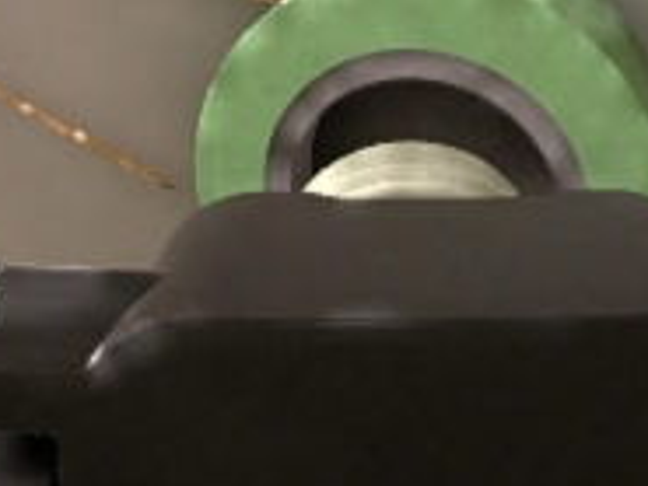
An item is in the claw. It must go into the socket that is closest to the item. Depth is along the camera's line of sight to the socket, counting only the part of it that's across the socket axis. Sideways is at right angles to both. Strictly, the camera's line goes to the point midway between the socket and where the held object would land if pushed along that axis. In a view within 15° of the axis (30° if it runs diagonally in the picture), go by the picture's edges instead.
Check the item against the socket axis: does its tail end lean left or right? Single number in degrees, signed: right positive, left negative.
14
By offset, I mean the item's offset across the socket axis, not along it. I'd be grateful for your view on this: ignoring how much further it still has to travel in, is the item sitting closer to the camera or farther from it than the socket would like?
farther
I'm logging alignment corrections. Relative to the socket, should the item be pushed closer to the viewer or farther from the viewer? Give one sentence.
It should be pushed closer to the viewer.
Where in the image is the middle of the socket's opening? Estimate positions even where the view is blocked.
[421, 206]
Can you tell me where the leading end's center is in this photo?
[409, 257]
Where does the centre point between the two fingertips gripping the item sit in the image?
[405, 286]
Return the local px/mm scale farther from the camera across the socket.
4.6
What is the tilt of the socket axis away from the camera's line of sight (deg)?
30°
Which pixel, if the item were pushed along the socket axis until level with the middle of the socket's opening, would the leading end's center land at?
[422, 231]
